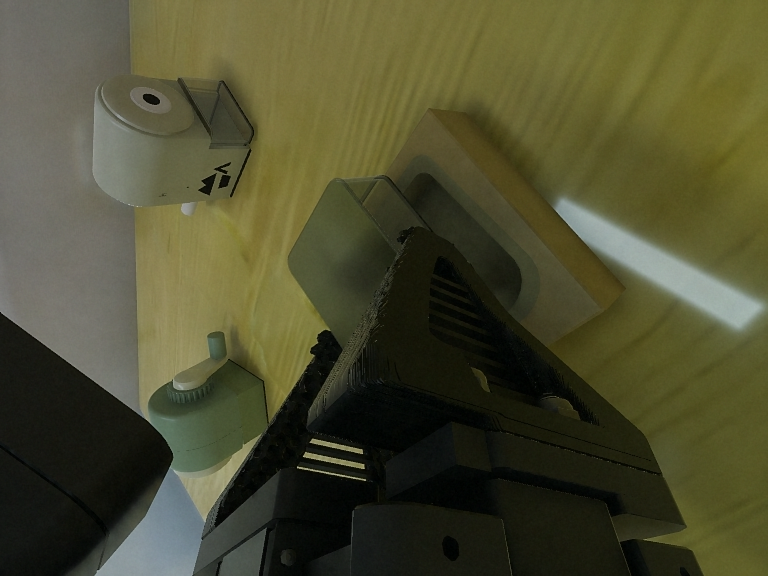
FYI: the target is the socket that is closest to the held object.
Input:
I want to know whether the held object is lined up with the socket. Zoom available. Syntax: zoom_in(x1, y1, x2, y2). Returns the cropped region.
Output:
zoom_in(290, 120, 590, 420)
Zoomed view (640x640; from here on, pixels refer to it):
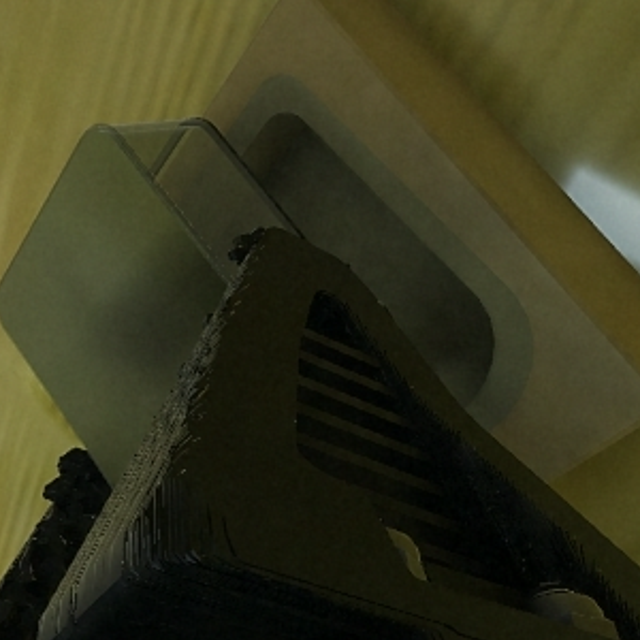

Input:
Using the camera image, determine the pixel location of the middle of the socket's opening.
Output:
[307, 316]

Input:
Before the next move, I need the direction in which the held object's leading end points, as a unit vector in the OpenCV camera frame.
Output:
[0.64, -0.26, 0.72]

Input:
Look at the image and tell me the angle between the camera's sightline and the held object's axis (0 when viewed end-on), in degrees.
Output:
41°

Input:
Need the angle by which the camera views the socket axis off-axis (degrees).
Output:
37°

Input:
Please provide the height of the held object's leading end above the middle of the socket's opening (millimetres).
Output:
12.2 mm

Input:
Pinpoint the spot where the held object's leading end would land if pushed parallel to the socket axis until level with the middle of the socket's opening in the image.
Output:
[265, 307]

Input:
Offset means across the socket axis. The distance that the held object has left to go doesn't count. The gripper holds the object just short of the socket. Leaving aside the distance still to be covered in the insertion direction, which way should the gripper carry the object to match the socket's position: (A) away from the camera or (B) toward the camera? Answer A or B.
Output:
B

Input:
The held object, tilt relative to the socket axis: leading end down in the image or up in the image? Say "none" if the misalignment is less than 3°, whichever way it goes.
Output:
none
